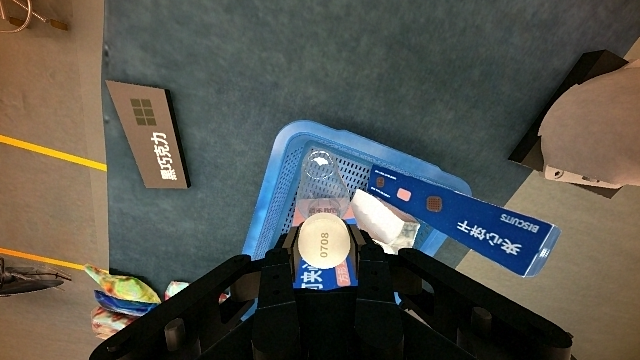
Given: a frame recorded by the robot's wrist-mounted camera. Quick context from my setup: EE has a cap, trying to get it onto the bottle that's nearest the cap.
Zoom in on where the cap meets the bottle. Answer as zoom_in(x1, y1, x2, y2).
zoom_in(250, 170, 360, 280)
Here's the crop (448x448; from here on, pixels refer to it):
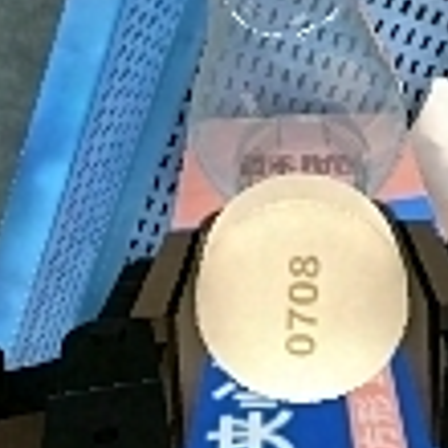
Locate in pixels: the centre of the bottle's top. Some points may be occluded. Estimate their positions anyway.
(305, 197)
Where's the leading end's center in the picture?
(300, 263)
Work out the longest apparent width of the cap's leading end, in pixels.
193 px
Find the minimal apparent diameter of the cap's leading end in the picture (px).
181 px
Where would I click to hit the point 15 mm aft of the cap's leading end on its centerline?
(302, 302)
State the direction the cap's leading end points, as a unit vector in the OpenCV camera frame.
[0.00, -0.16, 0.99]
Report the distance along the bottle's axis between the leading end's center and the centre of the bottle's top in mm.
37.0 mm
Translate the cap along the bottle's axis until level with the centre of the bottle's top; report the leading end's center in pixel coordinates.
(293, 161)
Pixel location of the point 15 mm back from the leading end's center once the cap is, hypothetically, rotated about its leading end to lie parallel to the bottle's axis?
(304, 319)
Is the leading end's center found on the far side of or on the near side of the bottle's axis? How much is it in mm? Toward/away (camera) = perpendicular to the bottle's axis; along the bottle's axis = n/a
near side, 9.8 mm
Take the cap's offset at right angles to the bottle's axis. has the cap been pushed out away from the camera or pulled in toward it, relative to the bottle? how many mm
pulled in toward the camera, 9.8 mm
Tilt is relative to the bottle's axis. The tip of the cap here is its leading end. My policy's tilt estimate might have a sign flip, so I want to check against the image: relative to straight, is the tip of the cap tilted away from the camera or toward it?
The tip is tilted away from the camera.
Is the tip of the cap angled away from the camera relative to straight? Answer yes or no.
yes
